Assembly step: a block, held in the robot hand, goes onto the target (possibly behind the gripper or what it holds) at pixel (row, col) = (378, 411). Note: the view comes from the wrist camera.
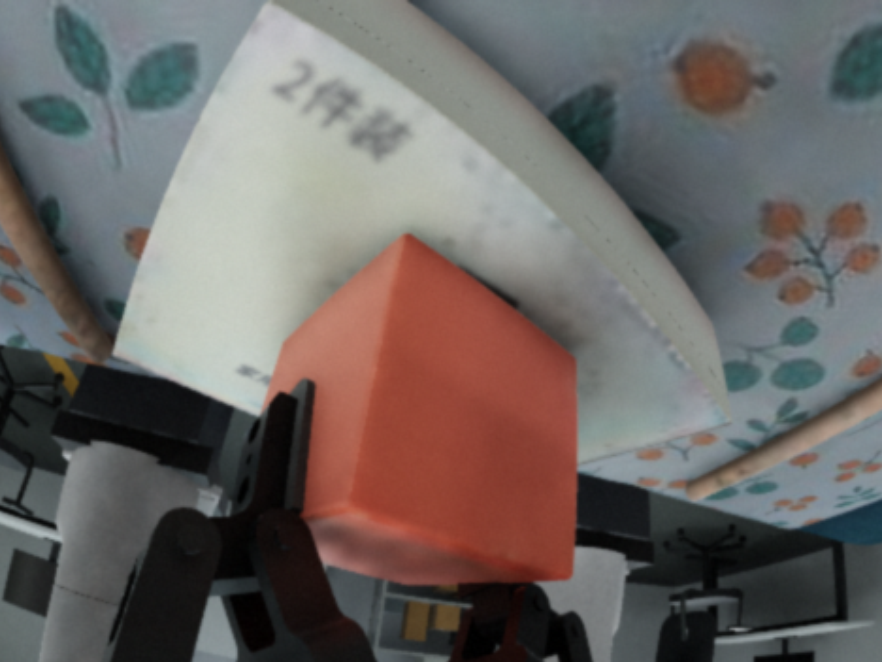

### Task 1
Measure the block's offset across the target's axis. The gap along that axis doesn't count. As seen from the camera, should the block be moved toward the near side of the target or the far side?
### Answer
far
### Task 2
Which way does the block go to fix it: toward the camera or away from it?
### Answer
Away from the camera, 23.3 mm.
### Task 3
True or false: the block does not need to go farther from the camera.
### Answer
False
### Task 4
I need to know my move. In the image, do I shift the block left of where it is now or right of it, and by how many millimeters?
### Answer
Left of it, 2.7 mm
